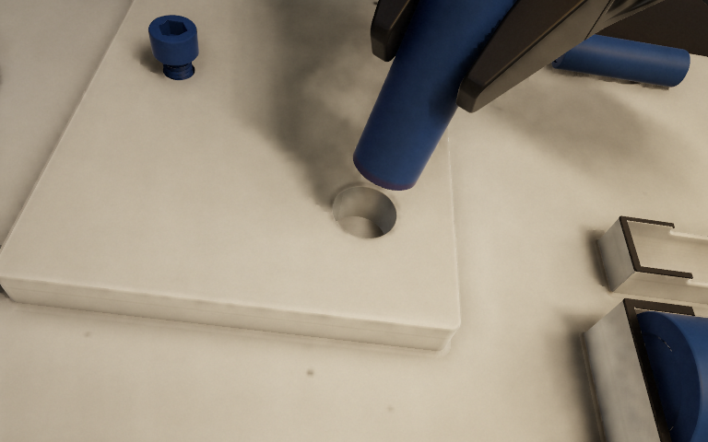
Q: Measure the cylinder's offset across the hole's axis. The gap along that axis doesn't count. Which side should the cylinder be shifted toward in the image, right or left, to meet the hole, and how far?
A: Left, 1.9 mm
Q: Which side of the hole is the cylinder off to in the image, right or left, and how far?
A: Right, 1.9 mm
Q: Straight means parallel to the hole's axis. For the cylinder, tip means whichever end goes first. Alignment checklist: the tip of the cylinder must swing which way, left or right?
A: right
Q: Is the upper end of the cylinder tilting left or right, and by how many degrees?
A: Right, 8.4 degrees
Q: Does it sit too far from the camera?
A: No.
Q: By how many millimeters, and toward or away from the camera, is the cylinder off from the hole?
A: 1.5 mm toward the camera.
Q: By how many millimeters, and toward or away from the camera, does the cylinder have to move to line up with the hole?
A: 1.5 mm away from the camera.
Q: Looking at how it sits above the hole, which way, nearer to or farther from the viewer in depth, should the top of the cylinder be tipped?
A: Toward the viewer
